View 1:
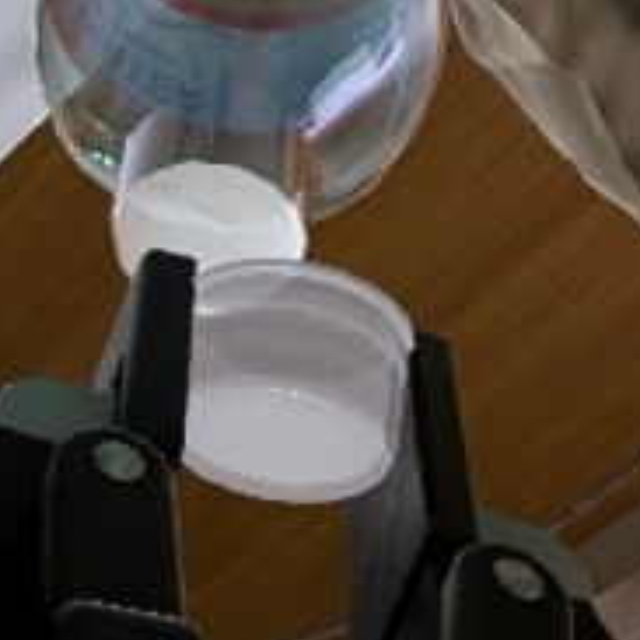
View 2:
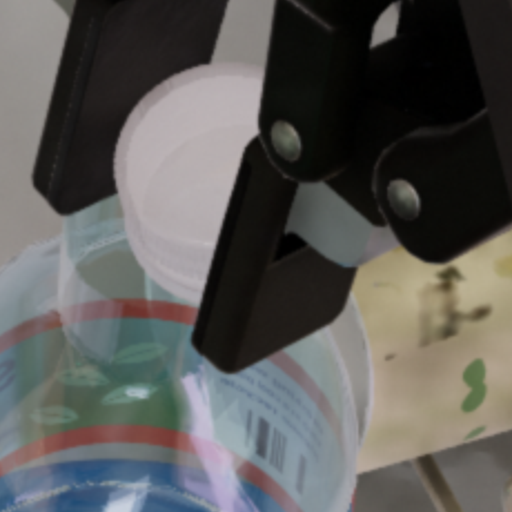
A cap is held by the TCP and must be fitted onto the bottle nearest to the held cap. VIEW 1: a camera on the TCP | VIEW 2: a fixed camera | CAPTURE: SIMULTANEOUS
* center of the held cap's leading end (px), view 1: x=293, y=328
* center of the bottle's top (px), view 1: x=208, y=240
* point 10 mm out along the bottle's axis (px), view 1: x=199, y=297
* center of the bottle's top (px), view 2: x=155, y=233
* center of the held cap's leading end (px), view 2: x=235, y=207
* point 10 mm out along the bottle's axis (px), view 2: x=158, y=187
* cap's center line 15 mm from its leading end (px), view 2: x=218, y=152
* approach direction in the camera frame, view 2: [0.02, 0.58, 0.82]
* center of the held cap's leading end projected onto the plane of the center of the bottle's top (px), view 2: x=229, y=272
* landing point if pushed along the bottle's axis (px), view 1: x=299, y=246
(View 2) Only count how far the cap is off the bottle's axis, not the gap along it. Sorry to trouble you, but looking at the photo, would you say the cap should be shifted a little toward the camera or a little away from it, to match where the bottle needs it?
away
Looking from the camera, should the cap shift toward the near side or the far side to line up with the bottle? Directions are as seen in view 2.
Far side
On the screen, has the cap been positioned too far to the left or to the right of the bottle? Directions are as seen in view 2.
It has been positioned too far to the right.
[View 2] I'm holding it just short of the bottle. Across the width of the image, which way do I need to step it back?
To the left.
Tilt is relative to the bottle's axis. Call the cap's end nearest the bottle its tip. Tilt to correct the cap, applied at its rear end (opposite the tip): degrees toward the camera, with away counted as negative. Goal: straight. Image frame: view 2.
-10.7°
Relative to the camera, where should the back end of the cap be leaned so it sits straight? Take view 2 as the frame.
Away from the camera
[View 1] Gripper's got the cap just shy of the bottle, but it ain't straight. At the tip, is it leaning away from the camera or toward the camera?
Toward
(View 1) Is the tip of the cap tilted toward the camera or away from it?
toward
